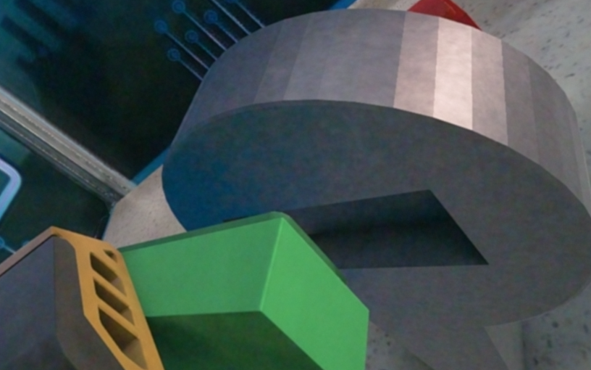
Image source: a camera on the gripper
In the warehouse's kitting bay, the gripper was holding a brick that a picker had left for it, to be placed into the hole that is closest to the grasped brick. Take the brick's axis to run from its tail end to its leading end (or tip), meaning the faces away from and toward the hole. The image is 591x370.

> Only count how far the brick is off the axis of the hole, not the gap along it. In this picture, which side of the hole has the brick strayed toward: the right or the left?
It has strayed toward the left.
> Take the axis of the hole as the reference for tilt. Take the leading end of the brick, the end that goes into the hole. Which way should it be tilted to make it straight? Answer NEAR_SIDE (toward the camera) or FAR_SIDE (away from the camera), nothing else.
NEAR_SIDE
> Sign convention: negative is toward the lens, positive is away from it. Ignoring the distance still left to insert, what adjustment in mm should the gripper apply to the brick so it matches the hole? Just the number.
15.7
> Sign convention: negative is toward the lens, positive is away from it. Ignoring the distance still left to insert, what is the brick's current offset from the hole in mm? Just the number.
-15.7
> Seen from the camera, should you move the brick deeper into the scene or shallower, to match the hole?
Deeper
